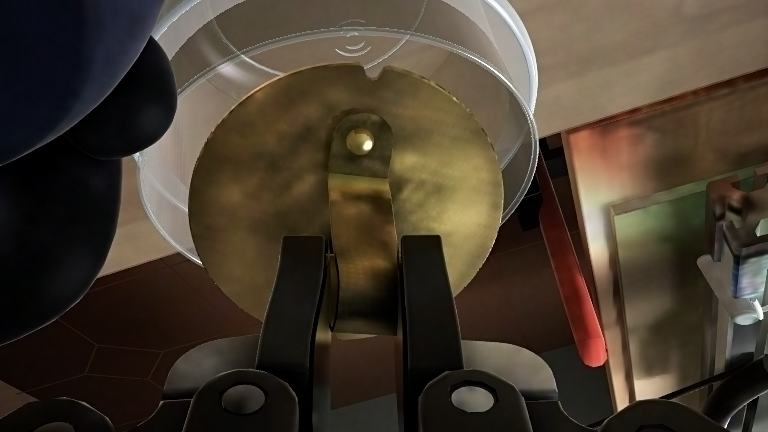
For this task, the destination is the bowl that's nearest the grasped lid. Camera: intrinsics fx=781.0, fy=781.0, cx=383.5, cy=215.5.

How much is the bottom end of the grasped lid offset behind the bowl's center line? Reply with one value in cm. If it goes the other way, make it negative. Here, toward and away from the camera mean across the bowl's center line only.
-1.36

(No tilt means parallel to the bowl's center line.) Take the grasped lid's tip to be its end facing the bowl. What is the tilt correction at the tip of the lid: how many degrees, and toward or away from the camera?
24° toward the camera

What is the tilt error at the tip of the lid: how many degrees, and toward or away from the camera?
24° away from the camera

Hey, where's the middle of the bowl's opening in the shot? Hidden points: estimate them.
(343, 186)

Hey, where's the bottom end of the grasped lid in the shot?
(349, 210)

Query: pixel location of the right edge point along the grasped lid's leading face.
(501, 189)

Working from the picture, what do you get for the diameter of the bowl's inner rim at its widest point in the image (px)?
390 px

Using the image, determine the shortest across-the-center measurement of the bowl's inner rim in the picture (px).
250 px

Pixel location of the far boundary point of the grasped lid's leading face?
(366, 334)

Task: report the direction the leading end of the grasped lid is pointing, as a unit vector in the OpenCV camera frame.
[-0.13, -0.48, 0.87]

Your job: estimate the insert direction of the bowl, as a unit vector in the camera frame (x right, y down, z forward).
[-0.13, -0.79, 0.59]

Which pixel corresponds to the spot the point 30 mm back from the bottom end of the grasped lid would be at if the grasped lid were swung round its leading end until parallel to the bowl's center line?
(367, 351)

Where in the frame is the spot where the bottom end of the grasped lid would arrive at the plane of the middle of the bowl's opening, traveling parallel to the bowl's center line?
(340, 145)

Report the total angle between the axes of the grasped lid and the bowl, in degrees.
24 deg
